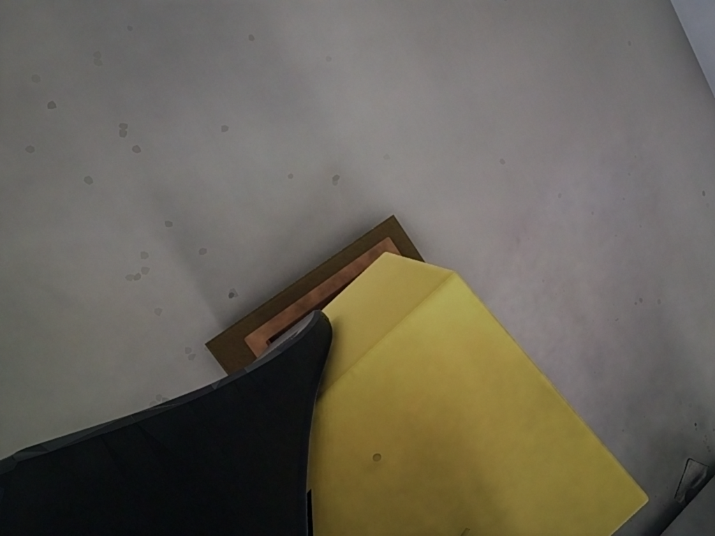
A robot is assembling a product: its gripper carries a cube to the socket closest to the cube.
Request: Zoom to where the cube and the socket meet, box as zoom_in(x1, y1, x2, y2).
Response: zoom_in(140, 150, 520, 530)
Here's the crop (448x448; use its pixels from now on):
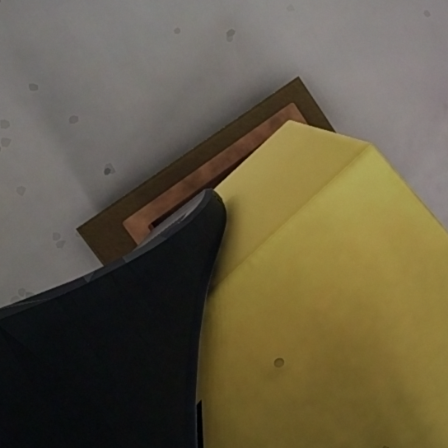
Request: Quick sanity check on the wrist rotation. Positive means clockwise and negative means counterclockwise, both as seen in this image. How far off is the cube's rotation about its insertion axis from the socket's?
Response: -8°
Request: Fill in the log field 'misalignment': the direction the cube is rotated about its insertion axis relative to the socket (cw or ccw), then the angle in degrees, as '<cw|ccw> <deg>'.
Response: ccw 8
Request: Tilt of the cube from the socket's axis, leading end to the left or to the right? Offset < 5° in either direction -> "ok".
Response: right
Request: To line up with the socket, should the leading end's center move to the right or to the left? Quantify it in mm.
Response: 1.0 mm right
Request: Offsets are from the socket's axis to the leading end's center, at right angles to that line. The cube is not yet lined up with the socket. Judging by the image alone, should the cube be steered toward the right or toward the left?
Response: Toward the right
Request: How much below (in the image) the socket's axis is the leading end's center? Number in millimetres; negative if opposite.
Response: 0.5
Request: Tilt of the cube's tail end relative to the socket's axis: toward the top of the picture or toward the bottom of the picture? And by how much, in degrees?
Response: 9° down
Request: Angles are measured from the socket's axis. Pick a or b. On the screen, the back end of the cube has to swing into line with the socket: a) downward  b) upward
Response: b
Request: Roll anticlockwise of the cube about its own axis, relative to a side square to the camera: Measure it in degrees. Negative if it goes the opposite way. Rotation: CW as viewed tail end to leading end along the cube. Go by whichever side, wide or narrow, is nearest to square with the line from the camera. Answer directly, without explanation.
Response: 21
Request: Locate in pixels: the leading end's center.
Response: (282, 257)
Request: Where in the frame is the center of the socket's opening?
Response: (270, 242)
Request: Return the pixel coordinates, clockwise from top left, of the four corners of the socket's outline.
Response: (146, 225), (289, 123), (379, 256), (250, 368)
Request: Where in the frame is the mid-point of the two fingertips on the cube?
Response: (286, 309)
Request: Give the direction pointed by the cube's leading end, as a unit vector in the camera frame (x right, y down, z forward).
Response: [-0.10, -0.11, 0.99]
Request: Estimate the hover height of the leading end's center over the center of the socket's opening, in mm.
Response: 17.8
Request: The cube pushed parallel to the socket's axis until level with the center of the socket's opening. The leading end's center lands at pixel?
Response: (268, 243)
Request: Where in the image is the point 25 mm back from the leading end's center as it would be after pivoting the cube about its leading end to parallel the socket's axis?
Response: (311, 284)
